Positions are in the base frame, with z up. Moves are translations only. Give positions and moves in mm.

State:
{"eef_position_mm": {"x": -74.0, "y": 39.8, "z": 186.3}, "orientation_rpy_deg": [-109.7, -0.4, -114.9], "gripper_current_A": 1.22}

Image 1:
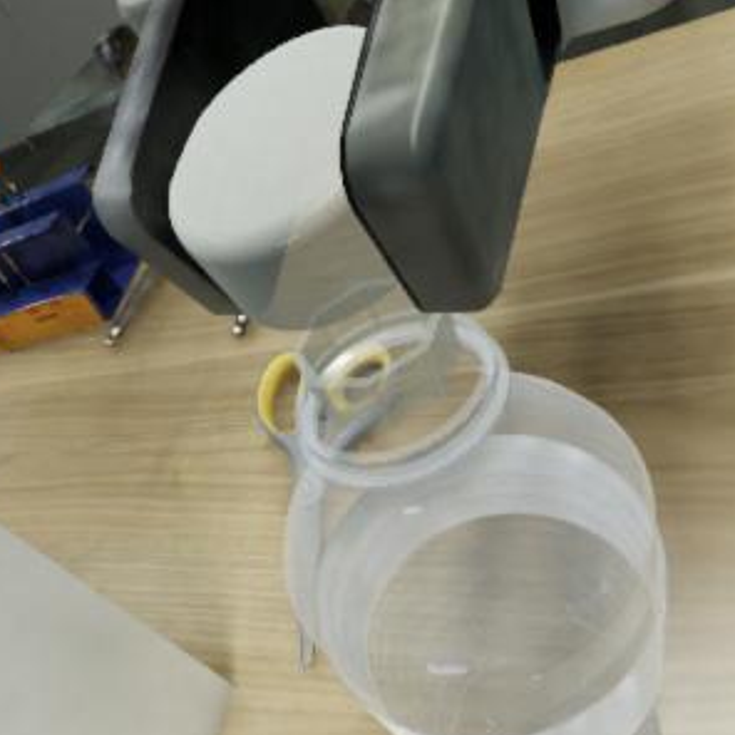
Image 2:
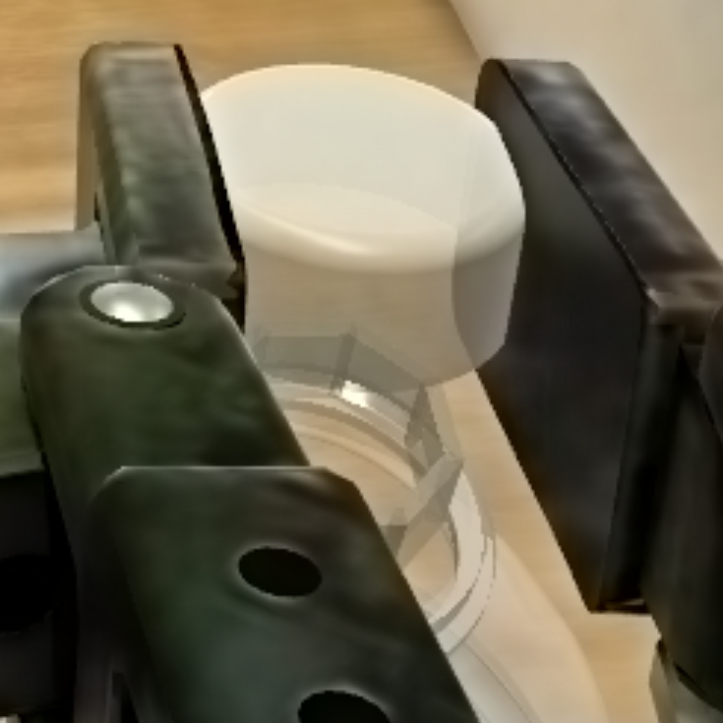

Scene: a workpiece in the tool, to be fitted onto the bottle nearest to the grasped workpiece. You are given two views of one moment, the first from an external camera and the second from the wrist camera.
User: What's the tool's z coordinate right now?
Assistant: 186.3
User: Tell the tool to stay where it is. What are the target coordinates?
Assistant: {"x": -74.0, "y": 39.8, "z": 186.3}
